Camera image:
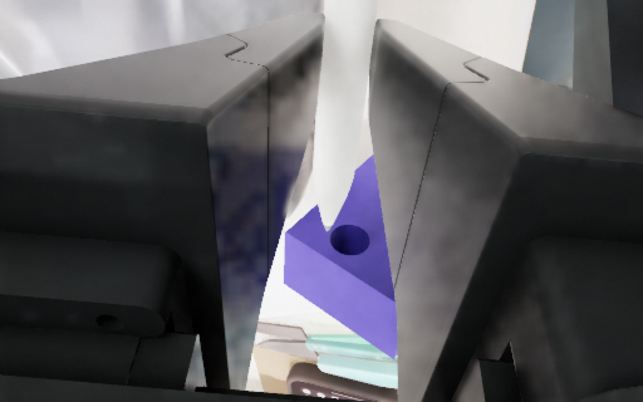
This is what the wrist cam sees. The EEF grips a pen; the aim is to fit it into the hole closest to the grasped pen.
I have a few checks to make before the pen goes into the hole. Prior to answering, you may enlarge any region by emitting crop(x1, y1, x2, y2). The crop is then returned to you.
crop(210, 100, 450, 340)
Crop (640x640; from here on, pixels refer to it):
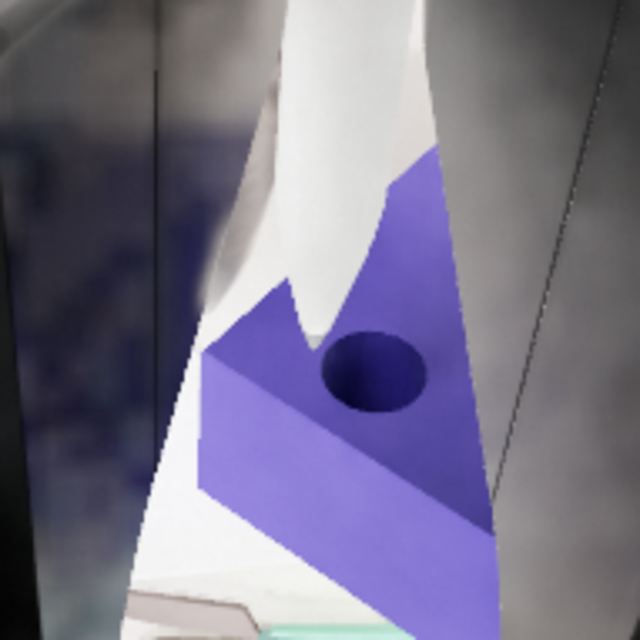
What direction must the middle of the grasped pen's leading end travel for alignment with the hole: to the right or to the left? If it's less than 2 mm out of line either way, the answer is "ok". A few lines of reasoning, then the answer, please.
Leading end at (313, 347), hole at (373, 371)
Gap along the axis ≈ 13.9 mm
Pushed straight in, it lands at (305, 431)
Its miss has a component of 60.9 px to the left
Scale that way ≈ 9.08 px/mm
Offset = 60.9 / 9.08 = 6.7 mm
Answer: Right
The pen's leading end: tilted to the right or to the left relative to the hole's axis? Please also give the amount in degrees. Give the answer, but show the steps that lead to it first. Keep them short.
Leading end at (313, 347)
30 mm back along its center line: (336, 122)
If it were straight, that would be at (335, 122)
The difference has a component of 1.3 px to the right
At about 11.4 px/mm, that's 1.3 / 11.4 = 0.1 mm
Its tail end leans asin(0.1 / 30) = 0° that way
Answer: 0°
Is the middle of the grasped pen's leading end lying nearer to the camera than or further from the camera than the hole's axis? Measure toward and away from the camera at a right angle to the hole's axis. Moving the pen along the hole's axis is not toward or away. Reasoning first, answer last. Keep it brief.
Leading end at (313, 347), hole at (373, 371)
Gap along the axis ≈ 13.9 mm
Pushed straight in, it lands at (305, 431)
Its miss has a component of 68.6 px nearer to the camera
Scale that way ≈ 7.04 px/mm
Offset = 68.6 / 7.04 = 9.7 mm
Answer: Nearer
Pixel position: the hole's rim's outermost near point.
(369, 413)
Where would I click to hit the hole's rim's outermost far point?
(378, 331)
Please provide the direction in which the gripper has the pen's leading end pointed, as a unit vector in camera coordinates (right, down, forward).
[-0.06, 0.69, 0.72]
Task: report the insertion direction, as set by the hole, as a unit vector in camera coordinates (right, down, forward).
[-0.06, 0.69, 0.72]
